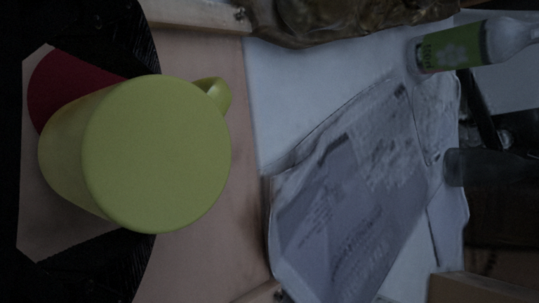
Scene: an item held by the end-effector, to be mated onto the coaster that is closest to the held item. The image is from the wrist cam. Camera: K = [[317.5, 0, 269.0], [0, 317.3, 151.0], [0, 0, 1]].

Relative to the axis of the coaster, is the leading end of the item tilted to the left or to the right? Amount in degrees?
3° left
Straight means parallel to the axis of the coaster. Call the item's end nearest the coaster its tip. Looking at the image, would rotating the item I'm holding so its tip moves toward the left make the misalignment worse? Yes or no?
Yes
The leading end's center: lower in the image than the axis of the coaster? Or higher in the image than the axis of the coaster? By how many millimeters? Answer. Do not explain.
33.7 mm lower
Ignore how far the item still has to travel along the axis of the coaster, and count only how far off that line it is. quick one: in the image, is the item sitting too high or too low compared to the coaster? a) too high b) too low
b
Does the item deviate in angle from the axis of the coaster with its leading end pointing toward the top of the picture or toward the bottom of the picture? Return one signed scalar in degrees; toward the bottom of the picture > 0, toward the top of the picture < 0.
0
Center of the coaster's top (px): [107, 104]
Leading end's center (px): [105, 151]
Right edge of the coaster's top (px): [168, 109]
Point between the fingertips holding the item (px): [161, 153]
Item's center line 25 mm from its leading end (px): [118, 152]
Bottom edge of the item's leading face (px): [105, 206]
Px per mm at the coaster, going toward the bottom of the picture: 1.4
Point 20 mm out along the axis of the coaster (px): [115, 102]
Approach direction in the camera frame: [-0.67, -0.02, 0.74]
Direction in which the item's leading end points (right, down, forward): [-0.71, -0.02, 0.70]
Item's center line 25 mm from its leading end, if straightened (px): [116, 152]
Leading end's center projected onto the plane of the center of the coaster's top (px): [103, 151]
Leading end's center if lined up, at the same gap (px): [108, 104]
